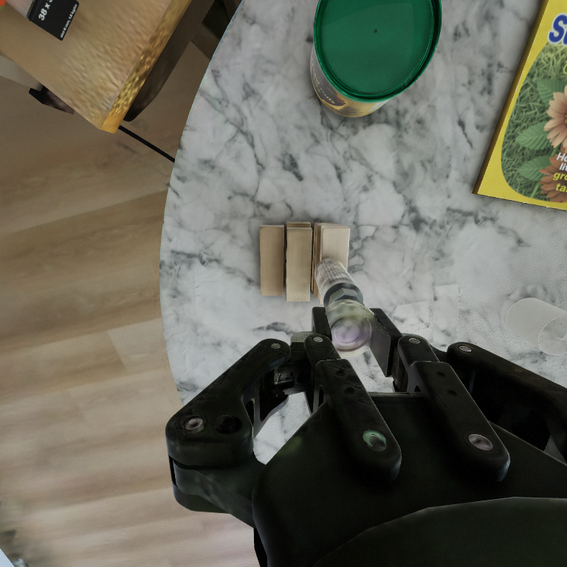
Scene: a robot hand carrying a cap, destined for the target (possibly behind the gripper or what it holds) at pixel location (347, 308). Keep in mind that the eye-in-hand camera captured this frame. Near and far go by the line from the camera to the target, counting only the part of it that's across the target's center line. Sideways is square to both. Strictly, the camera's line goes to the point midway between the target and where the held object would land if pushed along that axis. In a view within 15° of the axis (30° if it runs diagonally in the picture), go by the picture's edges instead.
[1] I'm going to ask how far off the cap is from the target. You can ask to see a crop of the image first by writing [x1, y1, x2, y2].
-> [300, 250, 400, 350]
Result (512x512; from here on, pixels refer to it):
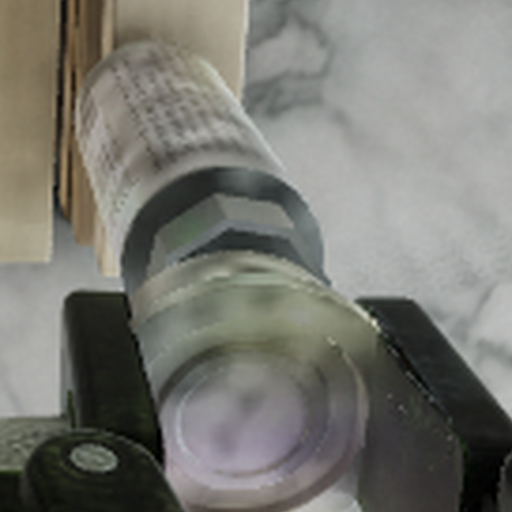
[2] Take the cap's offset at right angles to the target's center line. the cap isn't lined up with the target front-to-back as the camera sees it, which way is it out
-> forward, toward the camera
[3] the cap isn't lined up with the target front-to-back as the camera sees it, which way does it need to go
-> back, away from the camera
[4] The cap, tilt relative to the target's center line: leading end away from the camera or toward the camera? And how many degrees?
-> Toward, 7°
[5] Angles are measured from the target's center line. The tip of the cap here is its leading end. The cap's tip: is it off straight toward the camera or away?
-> Toward, by 7°.
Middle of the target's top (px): (241, 301)
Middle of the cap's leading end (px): (224, 357)
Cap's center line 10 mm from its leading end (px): (239, 408)
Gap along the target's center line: 24 mm
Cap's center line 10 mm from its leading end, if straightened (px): (241, 397)
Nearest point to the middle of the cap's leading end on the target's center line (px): (281, 382)
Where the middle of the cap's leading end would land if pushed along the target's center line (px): (190, 278)
